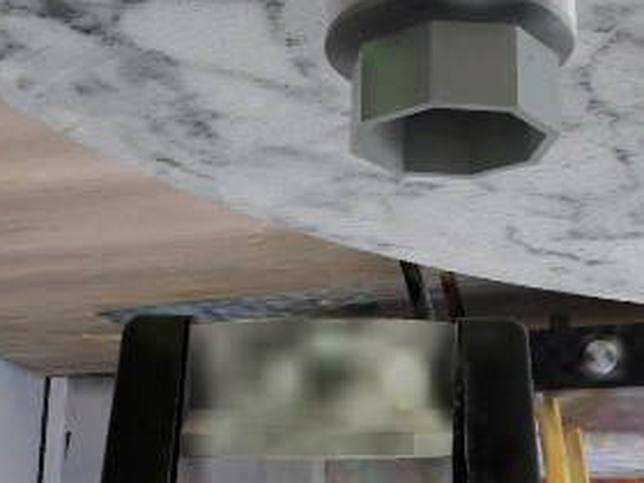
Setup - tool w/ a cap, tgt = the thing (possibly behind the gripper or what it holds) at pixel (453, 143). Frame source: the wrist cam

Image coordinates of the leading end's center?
[321, 326]
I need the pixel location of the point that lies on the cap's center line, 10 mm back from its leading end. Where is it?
[321, 424]
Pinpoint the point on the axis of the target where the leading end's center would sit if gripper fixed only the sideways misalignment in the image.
[455, 344]
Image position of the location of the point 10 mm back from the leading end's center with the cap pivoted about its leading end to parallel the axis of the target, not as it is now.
[319, 422]
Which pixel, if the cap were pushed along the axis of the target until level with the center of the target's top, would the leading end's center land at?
[325, 118]
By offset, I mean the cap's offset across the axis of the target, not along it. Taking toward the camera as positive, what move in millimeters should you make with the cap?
-7.3 mm
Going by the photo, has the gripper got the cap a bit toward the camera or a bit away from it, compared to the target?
A bit toward the camera, 7.3 mm.
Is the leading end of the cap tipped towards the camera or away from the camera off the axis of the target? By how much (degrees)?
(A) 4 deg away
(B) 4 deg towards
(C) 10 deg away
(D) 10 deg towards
D
